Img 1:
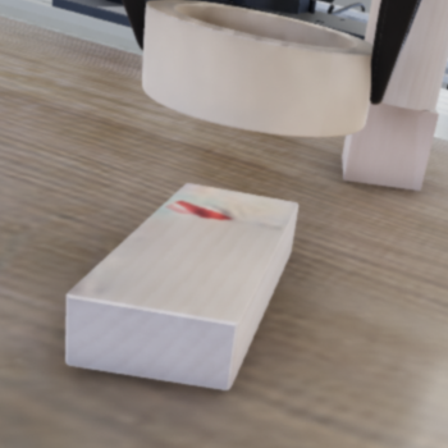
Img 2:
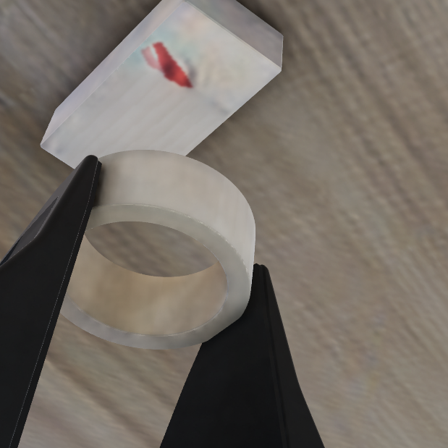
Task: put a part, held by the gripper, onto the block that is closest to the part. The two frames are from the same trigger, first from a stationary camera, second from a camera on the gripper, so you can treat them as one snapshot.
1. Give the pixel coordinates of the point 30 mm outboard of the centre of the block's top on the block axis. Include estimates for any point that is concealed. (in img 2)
(126, 202)

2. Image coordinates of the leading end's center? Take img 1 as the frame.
(259, 104)

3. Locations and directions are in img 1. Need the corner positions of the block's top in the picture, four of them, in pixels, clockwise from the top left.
(62, 293), (184, 180), (300, 202), (239, 323)

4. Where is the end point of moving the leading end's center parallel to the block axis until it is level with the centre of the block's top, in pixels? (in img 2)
(180, 129)

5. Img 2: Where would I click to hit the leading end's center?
(156, 223)

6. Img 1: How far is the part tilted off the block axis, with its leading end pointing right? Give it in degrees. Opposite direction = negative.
-0.9

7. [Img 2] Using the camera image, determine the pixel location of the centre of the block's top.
(154, 111)

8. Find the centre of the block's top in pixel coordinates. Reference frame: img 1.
(207, 238)

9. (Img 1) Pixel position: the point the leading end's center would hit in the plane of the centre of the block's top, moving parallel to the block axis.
(245, 244)

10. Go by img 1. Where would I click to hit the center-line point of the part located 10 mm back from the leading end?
(265, 52)

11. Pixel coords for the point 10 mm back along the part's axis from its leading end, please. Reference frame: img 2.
(148, 261)

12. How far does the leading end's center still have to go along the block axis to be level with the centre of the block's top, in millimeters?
30.7 mm

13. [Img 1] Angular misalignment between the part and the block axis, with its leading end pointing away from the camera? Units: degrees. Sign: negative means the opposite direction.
-0.6
